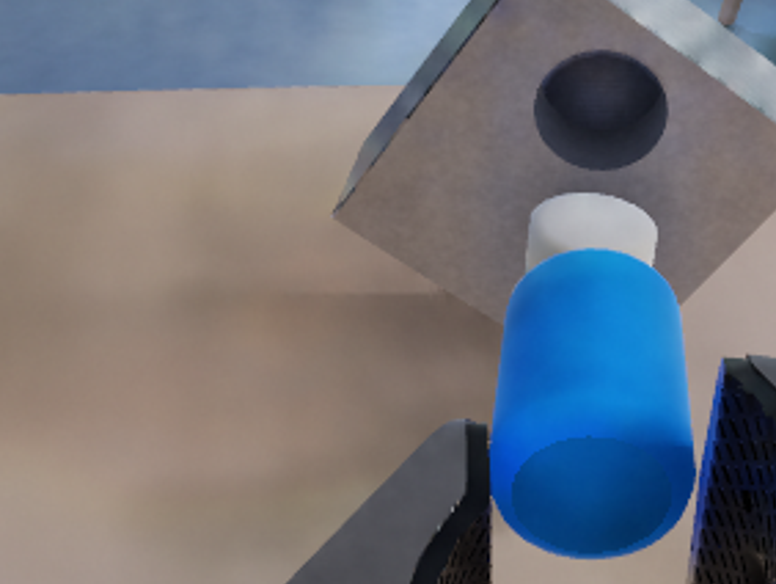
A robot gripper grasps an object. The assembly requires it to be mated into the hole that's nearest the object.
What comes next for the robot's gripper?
Swing the object's back end 4° away from the camera, pivoting on its leading end. Move the object 1.9 mm toward the camera. Then push it straight in.

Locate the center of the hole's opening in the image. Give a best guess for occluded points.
[600, 112]

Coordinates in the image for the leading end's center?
[593, 323]

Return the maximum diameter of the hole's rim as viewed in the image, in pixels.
134 px

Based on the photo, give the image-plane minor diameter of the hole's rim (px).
119 px

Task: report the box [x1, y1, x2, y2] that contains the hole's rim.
[534, 50, 667, 170]

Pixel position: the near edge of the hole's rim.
[603, 50]

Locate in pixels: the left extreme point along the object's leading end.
[505, 320]

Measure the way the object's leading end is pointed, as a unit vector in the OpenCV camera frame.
[0.03, -0.38, 0.93]

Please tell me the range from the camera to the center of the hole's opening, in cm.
20.7 cm

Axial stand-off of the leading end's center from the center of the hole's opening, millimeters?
62.8 mm

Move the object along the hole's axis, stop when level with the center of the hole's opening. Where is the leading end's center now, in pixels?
[601, 120]
